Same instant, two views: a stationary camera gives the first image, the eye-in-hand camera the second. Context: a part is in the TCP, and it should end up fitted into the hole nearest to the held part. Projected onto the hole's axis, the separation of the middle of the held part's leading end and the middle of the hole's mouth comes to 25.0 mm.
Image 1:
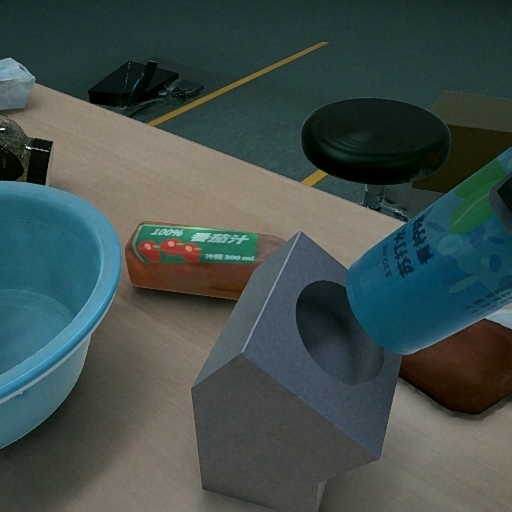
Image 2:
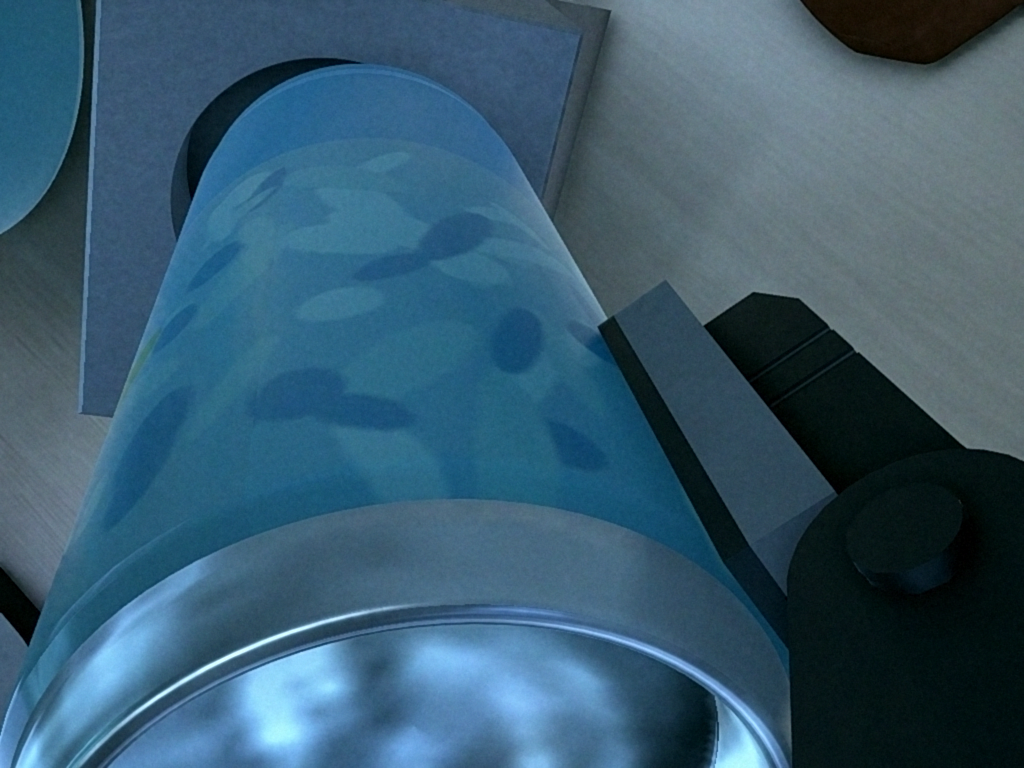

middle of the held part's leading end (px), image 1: [386, 304]
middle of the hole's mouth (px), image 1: [341, 330]
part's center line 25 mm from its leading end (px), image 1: [425, 280]
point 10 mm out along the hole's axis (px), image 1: [354, 322]
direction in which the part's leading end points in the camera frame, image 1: [-0.55, 0.48, 0.68]
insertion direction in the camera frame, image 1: [-0.55, 0.49, 0.68]
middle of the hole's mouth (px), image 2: [329, 215]
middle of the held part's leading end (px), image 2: [366, 226]
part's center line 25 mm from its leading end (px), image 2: [371, 286]
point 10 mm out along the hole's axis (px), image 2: [329, 233]
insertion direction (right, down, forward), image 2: [-0.15, -0.47, 0.87]
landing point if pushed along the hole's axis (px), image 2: [362, 180]
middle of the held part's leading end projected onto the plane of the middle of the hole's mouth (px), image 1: [352, 326]

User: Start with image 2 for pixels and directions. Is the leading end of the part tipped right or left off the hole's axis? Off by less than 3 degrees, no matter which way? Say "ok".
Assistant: ok

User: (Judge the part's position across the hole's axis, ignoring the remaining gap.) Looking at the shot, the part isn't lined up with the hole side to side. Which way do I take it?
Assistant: Left

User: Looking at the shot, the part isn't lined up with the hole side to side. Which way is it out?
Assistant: Right

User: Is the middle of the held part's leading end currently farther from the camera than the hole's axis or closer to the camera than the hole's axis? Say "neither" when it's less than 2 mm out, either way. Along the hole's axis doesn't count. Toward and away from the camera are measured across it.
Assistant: closer

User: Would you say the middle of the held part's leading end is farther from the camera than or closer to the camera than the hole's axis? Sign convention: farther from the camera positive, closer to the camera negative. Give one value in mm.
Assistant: -6.5
